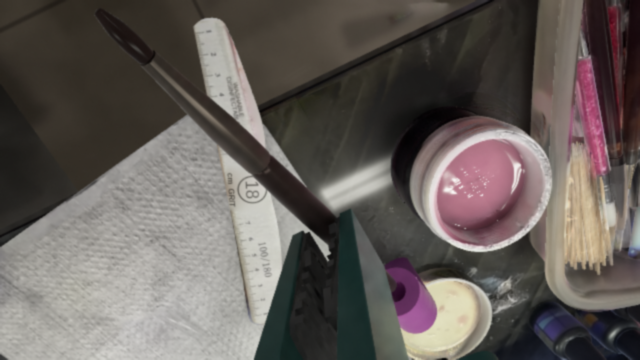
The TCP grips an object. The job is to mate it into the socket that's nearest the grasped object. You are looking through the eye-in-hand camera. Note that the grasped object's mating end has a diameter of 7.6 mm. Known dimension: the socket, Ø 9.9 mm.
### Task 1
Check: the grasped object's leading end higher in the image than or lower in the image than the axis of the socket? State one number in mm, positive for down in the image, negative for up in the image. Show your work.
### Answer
Leading end at (390, 286), socket at (395, 291)
Gap along the axis ≈ 11.1 mm
Pushed straight in, it lands at (398, 293)
Its miss has a component of 2.9 px down in the image
Scale that way ≈ 2.14 px/mm
Offset = 2.9 / 2.14 = 1.4 mm
Answer: 1.4

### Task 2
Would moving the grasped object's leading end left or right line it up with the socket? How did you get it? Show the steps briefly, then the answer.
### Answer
Leading end at (390, 286), socket at (395, 291)
Gap along the axis ≈ 11.1 mm
Pushed straight in, it lands at (398, 293)
Its miss has a component of 2.7 px right
Scale that way ≈ 2.12 px/mm
Offset = 2.7 / 2.12 = 1.3 mm
Answer: Left

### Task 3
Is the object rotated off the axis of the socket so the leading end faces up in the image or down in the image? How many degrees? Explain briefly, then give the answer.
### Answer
Leading end at (390, 286)
50 mm back along its center line: (347, 245)
If it were straight, that would be at (348, 244)
The difference has a component of 1.1 px down in the image
At about 2.64 px/mm, that's 1.1 / 2.64 = 0.4 mm
Its tail end leans asin(0.4 / 50) = 0° that way
Answer: 0°
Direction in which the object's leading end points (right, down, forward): [0.43, 0.48, 0.77]
